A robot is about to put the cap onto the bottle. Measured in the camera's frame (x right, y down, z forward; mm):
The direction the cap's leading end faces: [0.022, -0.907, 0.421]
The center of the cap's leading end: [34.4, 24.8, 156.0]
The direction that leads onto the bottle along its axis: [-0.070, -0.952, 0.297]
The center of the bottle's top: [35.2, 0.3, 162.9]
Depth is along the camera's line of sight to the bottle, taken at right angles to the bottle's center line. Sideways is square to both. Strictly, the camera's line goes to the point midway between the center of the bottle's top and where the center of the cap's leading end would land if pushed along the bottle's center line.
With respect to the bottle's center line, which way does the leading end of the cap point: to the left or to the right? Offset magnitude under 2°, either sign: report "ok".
right

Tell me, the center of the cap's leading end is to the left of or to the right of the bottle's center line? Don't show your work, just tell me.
left

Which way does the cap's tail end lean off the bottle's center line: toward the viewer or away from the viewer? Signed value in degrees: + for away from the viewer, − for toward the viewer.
-9
